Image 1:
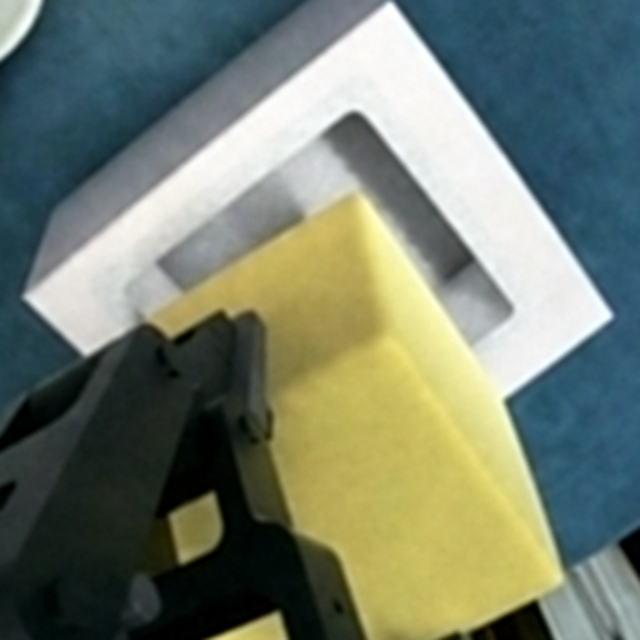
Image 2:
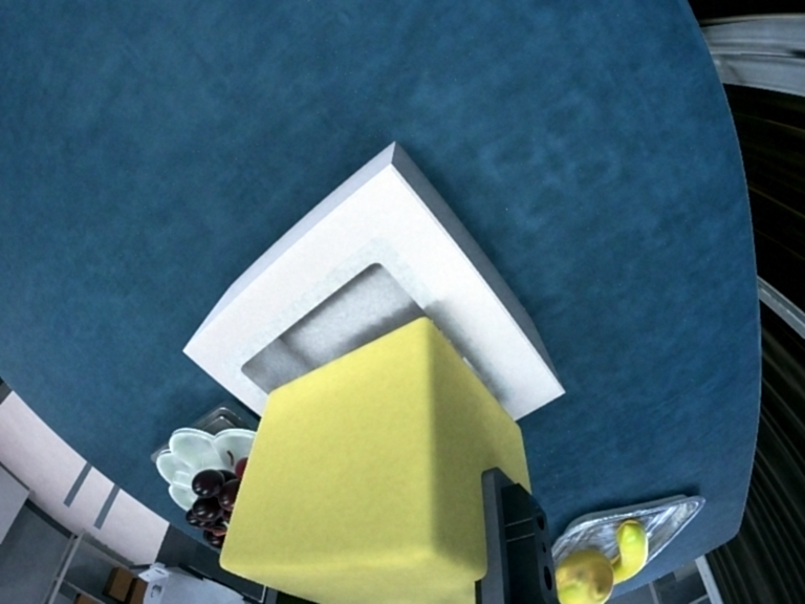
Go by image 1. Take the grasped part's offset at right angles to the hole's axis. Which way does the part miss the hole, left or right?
left
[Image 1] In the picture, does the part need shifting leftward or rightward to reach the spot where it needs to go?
It needs shifting rightward.
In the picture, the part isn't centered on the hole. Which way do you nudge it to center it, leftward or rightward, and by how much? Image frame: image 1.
Rightward, 7.5 mm
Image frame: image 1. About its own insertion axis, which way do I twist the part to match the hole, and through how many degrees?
Counterclockwise, through 4 degrees.
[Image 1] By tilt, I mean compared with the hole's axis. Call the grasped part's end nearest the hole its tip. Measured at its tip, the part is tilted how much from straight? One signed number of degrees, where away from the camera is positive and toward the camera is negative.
+4°
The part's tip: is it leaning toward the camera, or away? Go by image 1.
away
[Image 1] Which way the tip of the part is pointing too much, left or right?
It points too much to the right.
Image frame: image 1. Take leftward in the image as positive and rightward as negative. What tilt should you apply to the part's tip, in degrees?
7°
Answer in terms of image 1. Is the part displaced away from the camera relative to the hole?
Yes
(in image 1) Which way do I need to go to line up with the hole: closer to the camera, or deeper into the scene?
Closer to the camera.
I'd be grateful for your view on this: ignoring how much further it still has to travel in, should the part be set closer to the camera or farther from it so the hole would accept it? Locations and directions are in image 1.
closer
